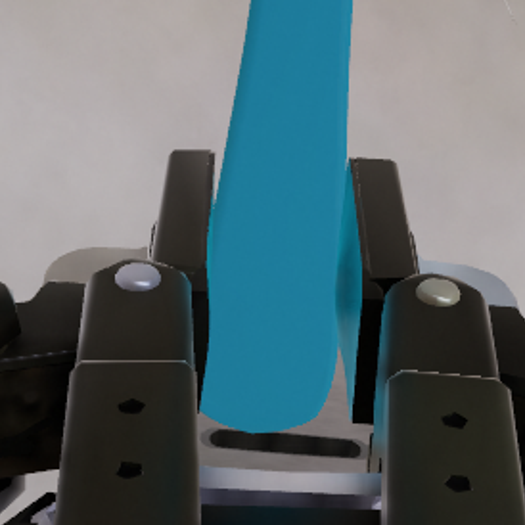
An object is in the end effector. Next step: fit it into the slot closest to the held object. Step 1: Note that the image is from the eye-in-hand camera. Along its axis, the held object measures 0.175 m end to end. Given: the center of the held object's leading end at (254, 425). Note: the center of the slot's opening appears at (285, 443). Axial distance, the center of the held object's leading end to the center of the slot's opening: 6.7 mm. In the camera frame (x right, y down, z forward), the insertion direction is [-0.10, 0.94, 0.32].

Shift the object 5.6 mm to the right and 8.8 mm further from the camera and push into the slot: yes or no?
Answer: No. Swing the object's back end 14 degrees further from the camera, pivoting on its leading end. Then make that move, and push it straight in.
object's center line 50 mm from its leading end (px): (283, 154)
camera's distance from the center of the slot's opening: 22.0 cm
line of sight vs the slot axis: 65 degrees
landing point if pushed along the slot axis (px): (250, 462)
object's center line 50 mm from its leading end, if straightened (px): (282, 126)
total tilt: 14 degrees
